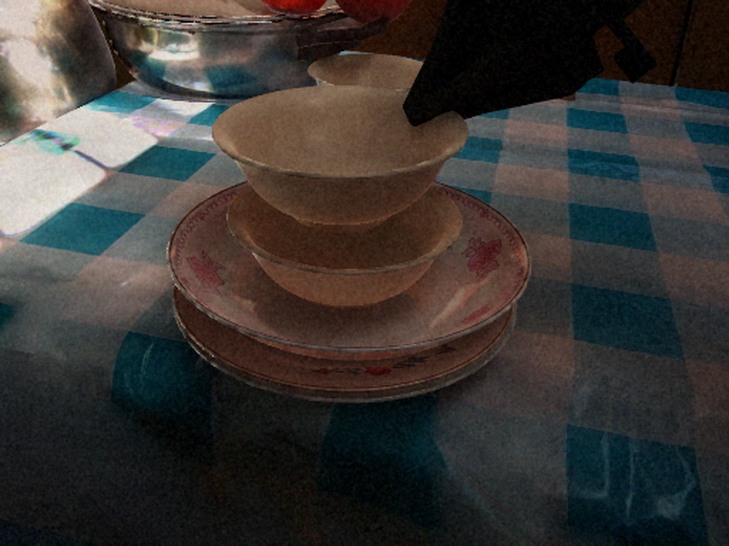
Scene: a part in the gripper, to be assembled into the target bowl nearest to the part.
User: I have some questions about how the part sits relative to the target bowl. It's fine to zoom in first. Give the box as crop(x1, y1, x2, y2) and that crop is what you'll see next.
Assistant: crop(150, 50, 590, 490)
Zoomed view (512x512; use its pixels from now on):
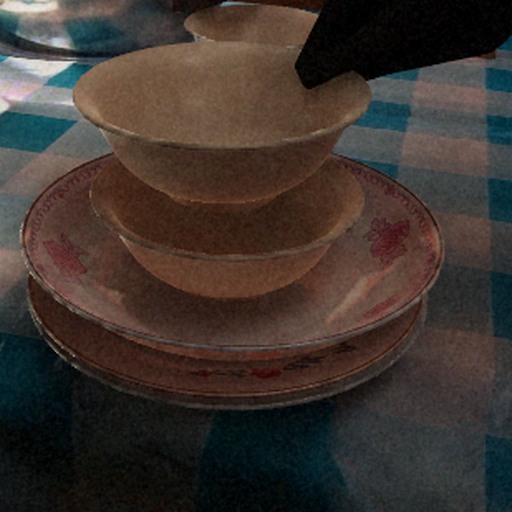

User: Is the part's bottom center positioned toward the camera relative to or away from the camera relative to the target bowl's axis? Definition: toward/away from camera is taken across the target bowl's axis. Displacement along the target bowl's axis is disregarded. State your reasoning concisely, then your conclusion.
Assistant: Bottom at (223, 184), target bowl at (229, 187)
Gap along the axis ≈ 2.9 mm
Pushed straight in, it lands at (223, 191)
Its miss has a component of 4.0 px toward the camera
Scale that way ≈ 1.09 px/mm
Offset = 4.0 / 1.09 = 3.7 mm
Final answer: toward

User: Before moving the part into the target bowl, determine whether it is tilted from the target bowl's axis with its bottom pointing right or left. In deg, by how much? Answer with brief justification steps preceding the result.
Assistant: Bottom at (223, 184)
30 mm back along its center line: (222, 117)
If it were straight, that would be at (224, 117)
The difference has a component of 1.8 px left
At about 2.51 px/mm, that's 1.8 / 2.51 = 0.7 mm
Its back end leans asin(0.7 / 30) = 1° that way, so its bottom points right
Final answer: right, 1°

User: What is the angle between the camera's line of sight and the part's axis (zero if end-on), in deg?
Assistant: 63°

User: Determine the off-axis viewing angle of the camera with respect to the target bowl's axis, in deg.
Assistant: 63°

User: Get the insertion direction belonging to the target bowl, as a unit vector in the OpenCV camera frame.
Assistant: [-0.04, 0.84, 0.54]

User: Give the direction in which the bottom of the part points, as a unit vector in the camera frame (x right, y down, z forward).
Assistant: [-0.01, 0.84, 0.54]

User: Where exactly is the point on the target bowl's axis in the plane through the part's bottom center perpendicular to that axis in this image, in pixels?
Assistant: (229, 181)
